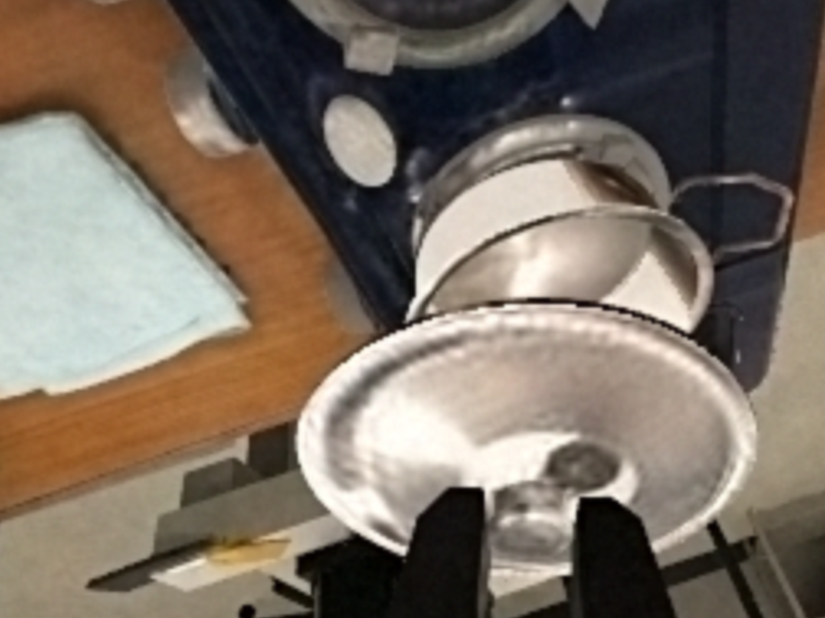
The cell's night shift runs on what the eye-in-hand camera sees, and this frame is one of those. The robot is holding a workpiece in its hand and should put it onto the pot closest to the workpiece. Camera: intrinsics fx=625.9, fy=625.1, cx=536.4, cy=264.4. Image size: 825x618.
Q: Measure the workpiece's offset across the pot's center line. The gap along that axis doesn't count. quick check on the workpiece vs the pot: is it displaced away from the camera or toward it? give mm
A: toward the camera, 22.1 mm

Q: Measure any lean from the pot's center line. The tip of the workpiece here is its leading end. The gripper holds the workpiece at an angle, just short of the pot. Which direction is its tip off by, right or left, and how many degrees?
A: Right, 11.5 degrees

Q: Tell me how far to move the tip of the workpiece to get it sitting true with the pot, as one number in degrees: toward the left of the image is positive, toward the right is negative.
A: 11.5°

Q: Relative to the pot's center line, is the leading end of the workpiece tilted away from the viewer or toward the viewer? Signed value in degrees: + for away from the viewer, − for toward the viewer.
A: 10.5

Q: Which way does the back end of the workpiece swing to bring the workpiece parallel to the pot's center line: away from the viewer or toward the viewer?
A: away

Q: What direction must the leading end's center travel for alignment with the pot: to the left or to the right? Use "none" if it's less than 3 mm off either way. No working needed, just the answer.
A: right

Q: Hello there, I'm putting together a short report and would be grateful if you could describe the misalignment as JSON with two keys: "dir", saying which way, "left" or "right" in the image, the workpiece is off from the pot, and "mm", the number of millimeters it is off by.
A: {"dir": "left", "mm": 17.1}

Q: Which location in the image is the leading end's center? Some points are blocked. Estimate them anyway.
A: [530, 463]

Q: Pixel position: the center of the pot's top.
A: [562, 331]

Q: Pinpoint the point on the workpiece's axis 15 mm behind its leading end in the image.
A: [531, 530]

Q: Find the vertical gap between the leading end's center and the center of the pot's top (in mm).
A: 45.7 mm

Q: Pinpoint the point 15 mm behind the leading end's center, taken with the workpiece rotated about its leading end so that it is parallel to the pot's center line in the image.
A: [549, 532]

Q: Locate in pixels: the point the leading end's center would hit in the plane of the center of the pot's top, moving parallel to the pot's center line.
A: [488, 303]

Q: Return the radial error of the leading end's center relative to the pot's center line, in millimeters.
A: 27.9 mm
